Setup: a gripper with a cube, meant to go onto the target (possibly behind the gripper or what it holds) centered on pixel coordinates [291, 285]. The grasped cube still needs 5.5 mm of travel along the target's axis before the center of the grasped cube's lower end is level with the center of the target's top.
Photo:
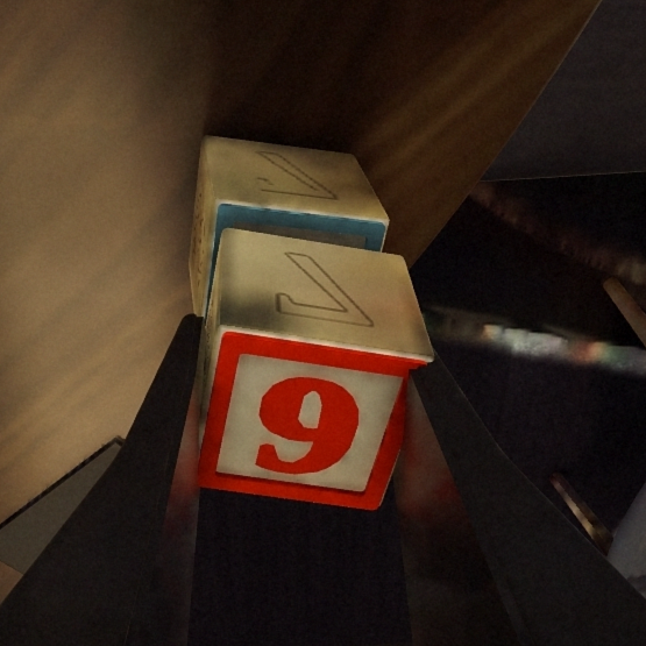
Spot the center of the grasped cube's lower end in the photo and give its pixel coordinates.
[296, 315]

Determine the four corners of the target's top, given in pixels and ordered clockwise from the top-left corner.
[218, 204], [391, 222], [354, 356], [197, 344]

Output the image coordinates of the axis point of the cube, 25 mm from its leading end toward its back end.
[301, 414]

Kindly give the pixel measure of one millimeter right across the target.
5.9

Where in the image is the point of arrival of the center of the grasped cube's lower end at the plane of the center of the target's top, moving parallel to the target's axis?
[292, 297]

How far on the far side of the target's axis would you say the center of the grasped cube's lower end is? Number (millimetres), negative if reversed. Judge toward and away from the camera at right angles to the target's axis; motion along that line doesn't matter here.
3

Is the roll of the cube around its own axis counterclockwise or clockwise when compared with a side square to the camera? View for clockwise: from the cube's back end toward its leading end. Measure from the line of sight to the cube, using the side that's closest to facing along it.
clockwise

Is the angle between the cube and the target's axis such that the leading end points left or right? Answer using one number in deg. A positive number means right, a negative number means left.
5

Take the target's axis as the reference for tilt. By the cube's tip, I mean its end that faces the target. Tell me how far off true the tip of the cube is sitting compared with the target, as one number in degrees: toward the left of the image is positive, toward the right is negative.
-5°

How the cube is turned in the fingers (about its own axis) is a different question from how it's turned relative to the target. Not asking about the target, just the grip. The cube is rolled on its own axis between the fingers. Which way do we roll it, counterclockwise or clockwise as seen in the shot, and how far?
Counterclockwise, 10°

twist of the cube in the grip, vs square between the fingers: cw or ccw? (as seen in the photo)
cw

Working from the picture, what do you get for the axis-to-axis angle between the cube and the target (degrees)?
5 deg
